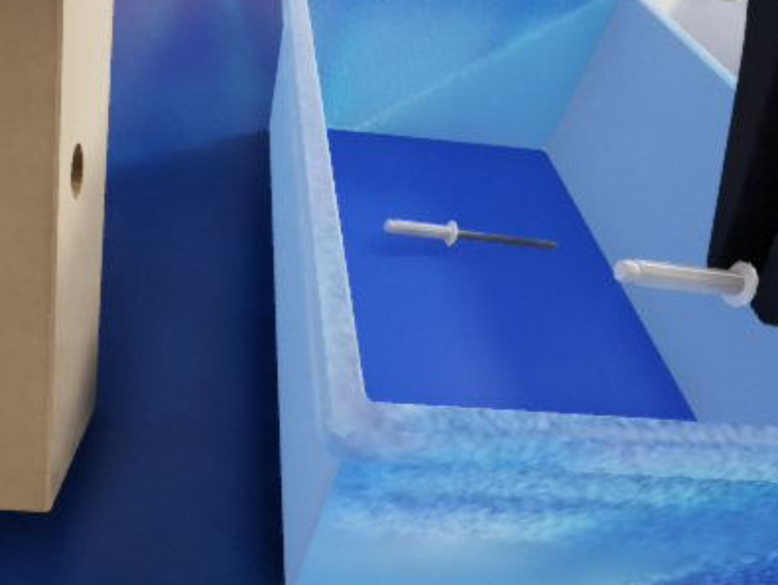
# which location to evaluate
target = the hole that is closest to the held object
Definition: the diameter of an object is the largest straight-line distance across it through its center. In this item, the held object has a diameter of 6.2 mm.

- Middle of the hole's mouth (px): (77, 171)
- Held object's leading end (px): (615, 269)
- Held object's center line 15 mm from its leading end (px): (721, 282)
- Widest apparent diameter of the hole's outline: 57 px
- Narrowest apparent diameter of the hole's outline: 12 px
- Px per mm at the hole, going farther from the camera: 1.6
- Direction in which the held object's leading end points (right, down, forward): [-0.99, -0.11, -0.09]
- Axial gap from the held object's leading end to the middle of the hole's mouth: 72.1 mm
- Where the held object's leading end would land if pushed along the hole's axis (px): (59, 217)
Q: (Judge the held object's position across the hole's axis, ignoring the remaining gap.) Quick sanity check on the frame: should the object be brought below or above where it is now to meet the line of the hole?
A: Above
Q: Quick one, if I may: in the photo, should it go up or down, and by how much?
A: Up, 6.0 mm
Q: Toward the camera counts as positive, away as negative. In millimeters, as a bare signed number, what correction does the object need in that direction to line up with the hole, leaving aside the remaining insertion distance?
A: -8.8
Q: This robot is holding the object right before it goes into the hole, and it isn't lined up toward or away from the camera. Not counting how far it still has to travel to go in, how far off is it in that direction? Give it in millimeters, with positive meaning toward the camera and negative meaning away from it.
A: +8.8 mm
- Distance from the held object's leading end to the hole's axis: 10.6 mm
